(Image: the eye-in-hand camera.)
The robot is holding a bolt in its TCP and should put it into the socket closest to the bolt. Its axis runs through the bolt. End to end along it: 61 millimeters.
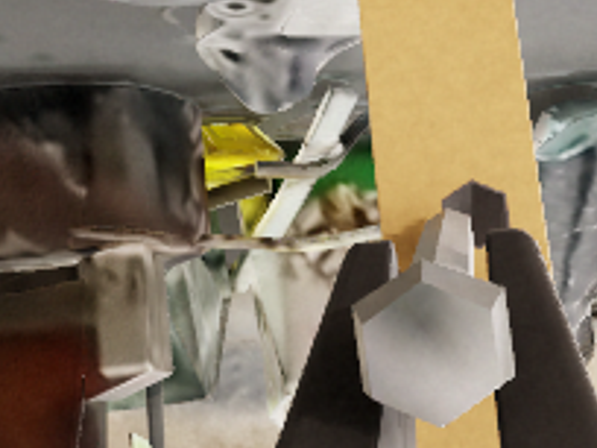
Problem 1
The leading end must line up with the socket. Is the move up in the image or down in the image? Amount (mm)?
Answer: 2 mm up
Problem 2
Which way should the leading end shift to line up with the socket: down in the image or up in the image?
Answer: Up
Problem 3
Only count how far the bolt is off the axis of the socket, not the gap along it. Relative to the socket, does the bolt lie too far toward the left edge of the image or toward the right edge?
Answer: It lies too far toward the left edge.
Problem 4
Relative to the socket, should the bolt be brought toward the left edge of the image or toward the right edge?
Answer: It should be brought toward the right edge.
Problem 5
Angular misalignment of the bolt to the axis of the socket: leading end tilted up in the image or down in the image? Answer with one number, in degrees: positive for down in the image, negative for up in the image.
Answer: -20
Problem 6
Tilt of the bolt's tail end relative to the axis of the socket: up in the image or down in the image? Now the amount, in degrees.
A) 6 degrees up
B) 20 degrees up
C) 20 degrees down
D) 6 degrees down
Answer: C
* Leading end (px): (449, 231)
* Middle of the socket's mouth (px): (475, 214)
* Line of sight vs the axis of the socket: 15 degrees
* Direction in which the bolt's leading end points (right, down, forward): [0.10, -0.07, 0.99]
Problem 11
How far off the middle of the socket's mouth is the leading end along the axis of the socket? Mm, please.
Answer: Hard to tell from nearly end-on: about 0 to 4 mm. A look from the side would settle it.
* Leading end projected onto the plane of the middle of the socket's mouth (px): (449, 235)
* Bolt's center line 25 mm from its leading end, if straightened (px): (443, 162)
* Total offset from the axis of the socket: 4 mm
